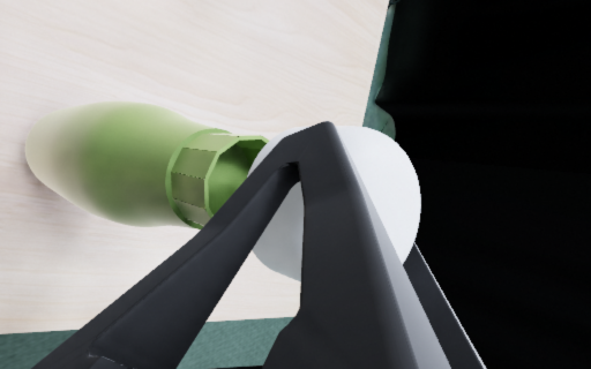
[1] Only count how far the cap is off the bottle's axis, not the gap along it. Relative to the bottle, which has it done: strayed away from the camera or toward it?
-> toward

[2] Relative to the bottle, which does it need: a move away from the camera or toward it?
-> away
